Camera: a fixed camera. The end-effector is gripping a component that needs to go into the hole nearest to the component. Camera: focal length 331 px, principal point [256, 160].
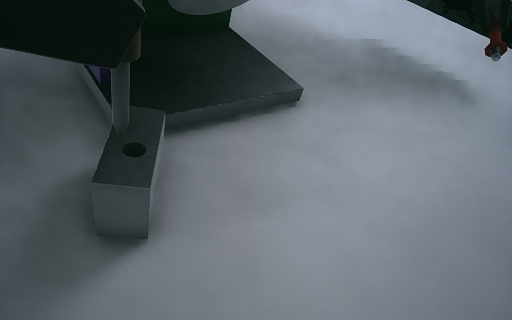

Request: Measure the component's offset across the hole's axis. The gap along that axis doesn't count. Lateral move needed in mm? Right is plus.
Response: 5.0 mm
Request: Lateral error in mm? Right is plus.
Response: -5.0 mm
